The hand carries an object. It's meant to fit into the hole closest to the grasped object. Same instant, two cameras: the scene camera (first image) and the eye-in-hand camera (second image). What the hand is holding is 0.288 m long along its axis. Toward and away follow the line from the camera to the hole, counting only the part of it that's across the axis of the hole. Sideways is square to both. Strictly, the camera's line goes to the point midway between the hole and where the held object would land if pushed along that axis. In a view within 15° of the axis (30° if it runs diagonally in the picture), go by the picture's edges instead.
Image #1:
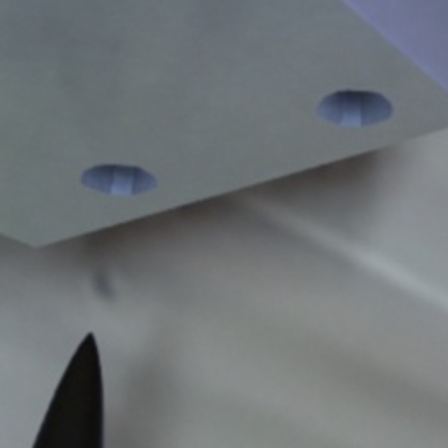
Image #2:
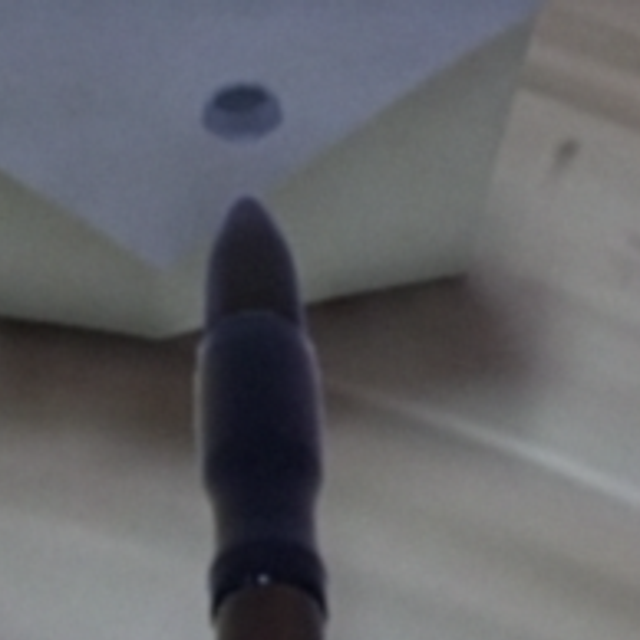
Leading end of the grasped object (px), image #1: (90, 333)
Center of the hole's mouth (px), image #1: (118, 179)
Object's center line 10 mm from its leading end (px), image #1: (73, 421)
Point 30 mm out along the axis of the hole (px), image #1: (81, 432)
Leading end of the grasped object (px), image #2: (246, 196)
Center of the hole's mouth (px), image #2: (241, 112)
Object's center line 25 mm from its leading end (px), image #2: (252, 300)
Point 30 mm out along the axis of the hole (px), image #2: (261, 220)
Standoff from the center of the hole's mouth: 18.2 mm
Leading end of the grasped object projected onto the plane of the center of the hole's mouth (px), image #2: (235, 133)
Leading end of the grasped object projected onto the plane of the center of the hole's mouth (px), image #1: (112, 189)

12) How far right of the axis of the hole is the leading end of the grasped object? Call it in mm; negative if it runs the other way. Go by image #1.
-0.6

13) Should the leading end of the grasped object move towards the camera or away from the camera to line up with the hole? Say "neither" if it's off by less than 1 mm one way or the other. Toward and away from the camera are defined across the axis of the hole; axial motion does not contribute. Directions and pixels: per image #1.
Towards

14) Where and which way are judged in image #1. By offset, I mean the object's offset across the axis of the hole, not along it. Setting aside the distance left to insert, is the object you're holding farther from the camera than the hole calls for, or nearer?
Farther

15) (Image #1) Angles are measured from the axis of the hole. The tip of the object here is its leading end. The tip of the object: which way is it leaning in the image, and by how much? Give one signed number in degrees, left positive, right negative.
-2.4°
